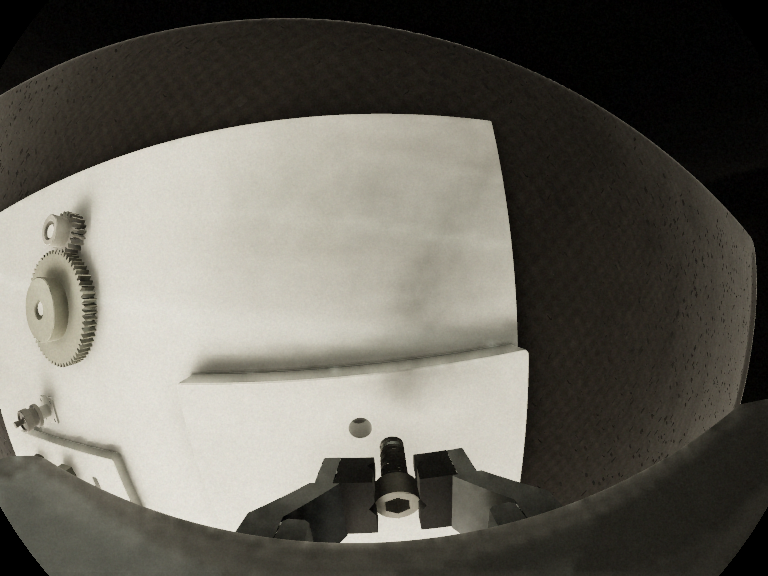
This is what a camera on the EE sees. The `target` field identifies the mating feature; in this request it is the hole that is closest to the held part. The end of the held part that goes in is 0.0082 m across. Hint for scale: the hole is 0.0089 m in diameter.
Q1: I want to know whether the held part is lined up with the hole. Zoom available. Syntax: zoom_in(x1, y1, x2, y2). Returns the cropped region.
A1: zoom_in(300, 350, 450, 500)
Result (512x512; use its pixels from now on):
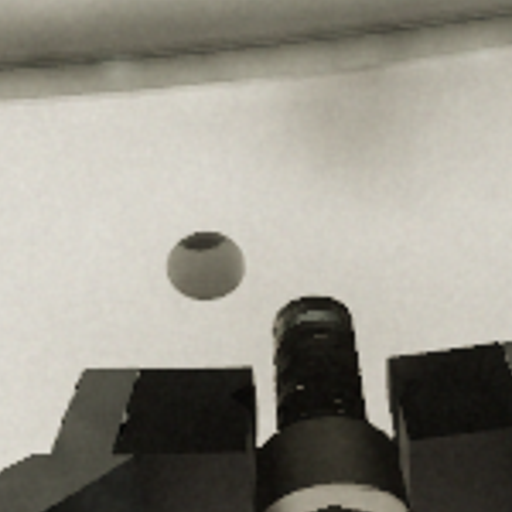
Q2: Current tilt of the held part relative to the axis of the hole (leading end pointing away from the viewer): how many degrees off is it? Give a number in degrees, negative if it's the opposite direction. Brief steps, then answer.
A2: If it were straight, the held part would be seen about 31° from end-on
It's seen about 40° from end-on
Its back end leans 40 - 31 = 9° away from the viewer, so its leading end points toward the viewer
So: -9
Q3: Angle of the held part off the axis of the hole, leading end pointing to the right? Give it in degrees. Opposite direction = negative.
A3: 7
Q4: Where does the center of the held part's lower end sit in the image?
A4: [311, 322]
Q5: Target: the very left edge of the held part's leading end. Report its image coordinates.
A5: [271, 328]
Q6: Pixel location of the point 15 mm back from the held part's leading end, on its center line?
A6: [322, 423]
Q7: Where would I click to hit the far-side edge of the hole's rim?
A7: [214, 299]
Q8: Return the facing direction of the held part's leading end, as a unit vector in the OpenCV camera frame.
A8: [-0.04, -0.18, 0.98]
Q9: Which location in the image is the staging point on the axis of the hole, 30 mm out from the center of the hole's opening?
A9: [228, 408]
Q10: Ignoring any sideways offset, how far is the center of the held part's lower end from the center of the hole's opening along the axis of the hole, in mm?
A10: 16.2 mm
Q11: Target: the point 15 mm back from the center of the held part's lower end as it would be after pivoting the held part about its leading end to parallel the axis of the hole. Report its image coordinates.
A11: [338, 399]
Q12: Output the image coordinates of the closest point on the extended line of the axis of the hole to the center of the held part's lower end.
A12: [216, 335]
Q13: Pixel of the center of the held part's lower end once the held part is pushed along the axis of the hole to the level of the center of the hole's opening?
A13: [290, 255]
